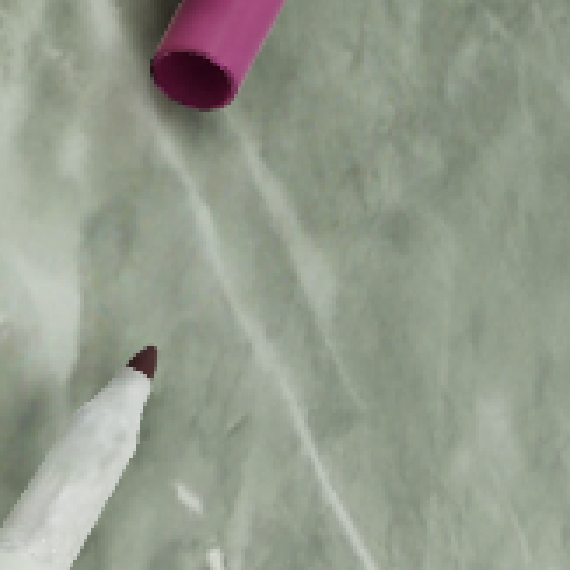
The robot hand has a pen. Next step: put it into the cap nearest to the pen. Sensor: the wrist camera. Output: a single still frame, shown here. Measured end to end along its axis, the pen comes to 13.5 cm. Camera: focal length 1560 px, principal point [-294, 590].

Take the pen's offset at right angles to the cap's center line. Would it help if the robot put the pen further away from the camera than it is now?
No
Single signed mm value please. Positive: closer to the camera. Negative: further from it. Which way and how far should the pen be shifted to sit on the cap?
2.1
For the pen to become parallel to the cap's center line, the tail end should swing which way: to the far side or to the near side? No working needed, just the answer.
far side
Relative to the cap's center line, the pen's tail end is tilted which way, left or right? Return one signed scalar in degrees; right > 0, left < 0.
-4
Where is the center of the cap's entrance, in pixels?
[192, 80]
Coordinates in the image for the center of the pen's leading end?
[153, 347]
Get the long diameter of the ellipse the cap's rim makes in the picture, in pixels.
79 px
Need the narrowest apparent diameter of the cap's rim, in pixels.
50 px
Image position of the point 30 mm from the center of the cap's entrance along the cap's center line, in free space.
[88, 283]
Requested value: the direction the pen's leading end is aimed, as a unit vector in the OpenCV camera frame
[0.52, -0.75, 0.41]
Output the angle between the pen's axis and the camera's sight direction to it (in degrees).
50 degrees
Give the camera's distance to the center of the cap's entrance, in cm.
20.5 cm
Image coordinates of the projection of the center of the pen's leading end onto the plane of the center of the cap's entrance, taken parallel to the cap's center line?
[265, 123]
